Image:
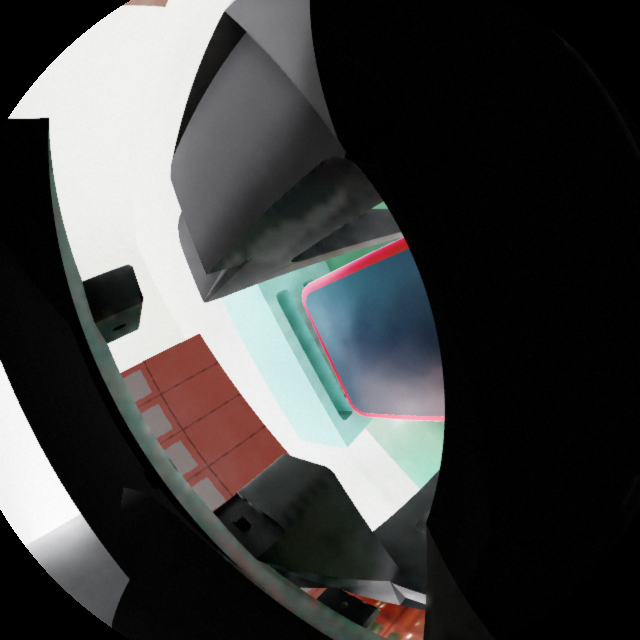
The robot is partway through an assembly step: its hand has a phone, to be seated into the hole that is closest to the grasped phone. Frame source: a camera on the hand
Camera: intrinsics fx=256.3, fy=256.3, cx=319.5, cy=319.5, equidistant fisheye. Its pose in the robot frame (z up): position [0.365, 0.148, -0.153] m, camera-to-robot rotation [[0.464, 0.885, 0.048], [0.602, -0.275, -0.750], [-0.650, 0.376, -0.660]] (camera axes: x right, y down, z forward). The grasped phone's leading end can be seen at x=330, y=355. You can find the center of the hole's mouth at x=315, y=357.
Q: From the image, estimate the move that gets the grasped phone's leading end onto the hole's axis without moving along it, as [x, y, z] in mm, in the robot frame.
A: [-3.0, 0.0, 6.6]
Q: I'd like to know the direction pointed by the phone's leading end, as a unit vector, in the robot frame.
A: [-0.08, -1.00, -0.03]
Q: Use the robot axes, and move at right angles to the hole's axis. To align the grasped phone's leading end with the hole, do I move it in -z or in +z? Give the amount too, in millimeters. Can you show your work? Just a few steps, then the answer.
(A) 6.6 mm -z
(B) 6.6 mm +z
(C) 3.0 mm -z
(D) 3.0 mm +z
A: Move down in the image ≈ -1.0 mm, along [0.96, 0.00, 0.28]
Move away from the camera ≈ -7.2 mm, along [0.28, 0.00, -0.96]
z: -1.0 × 0.28 + -7.2 × -0.96 = 6.6 mm
Answer: B
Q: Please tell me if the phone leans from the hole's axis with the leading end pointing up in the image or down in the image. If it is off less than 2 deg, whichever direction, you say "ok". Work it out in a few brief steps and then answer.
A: Leading end at x=330, y=355
50 mm back along its center line: x=405, y=343
If it were straight, that would be at x=403, y=334
The difference has a component of 9.5 px down in the image
At about 2.28 px/mm, that's 9.5 / 2.28 = 4.2 mm
Its back end leans asin(4.2 / 50) = 5° that way, so its leading end points up in the image
Answer: up
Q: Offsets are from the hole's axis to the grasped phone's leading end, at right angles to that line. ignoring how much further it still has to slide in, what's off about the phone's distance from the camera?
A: it's too far
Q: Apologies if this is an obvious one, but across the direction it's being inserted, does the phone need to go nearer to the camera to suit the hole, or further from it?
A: nearer
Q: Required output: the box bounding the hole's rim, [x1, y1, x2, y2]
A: [278, 291, 351, 419]
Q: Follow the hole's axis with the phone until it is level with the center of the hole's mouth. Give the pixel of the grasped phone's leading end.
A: x=325, y=356
